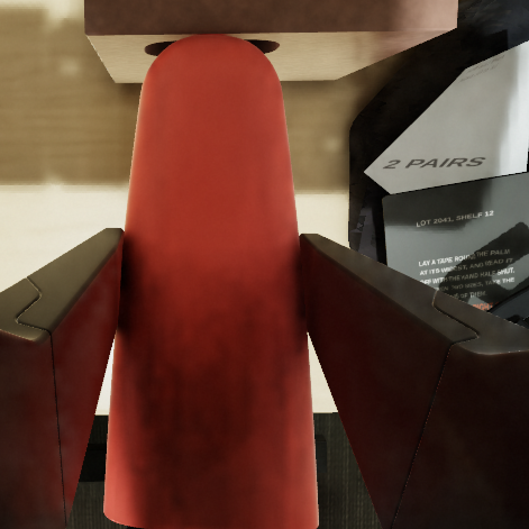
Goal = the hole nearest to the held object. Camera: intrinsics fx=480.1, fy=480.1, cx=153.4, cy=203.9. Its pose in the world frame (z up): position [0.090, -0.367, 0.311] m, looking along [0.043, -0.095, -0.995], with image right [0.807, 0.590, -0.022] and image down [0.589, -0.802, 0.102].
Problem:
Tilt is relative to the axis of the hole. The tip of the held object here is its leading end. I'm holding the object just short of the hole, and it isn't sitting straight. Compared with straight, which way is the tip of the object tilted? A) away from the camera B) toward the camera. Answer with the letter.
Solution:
A
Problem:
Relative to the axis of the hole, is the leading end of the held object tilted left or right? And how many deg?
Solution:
0°
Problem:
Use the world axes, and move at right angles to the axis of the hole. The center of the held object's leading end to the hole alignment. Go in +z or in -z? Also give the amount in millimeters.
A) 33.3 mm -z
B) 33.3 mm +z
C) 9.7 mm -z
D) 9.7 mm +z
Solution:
C
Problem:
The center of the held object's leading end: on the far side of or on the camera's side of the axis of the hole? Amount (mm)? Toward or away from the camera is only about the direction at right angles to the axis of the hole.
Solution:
Camera's side, 9.7 mm
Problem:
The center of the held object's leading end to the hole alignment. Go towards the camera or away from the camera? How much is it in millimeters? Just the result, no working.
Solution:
Away, 9.7 mm
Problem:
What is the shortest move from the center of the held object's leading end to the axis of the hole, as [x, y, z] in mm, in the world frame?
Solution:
[0.8, 0.6, -9.7]
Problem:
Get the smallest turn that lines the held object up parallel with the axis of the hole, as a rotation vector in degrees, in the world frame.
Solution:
[16, 12, 2]
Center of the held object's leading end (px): (210, 46)
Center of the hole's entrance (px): (210, 49)
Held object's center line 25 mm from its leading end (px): (210, 138)
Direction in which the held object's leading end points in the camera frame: [0.03, -0.97, 0.25]
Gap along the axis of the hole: 1.4 mm
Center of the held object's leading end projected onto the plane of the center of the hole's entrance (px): (210, 40)
